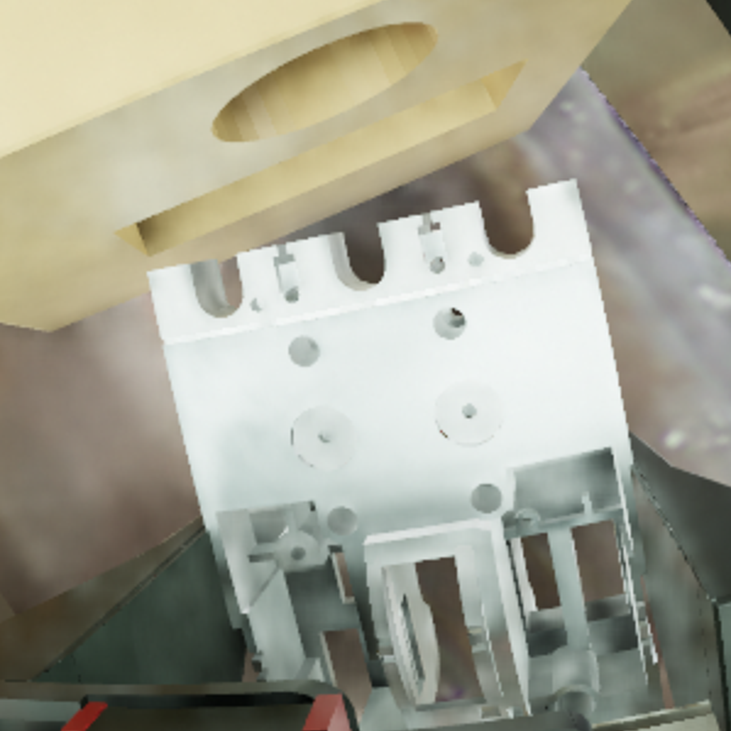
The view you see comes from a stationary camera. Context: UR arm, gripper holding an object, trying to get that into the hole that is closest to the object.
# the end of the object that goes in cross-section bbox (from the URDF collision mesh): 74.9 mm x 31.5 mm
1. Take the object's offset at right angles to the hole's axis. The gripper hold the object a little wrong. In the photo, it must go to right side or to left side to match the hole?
Left side
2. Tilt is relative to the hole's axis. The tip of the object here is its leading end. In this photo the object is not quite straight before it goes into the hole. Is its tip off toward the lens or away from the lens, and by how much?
Toward the lens, 7°
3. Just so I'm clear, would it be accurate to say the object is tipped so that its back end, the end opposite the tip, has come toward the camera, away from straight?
No
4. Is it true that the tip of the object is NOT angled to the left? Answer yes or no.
yes
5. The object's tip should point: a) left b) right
a
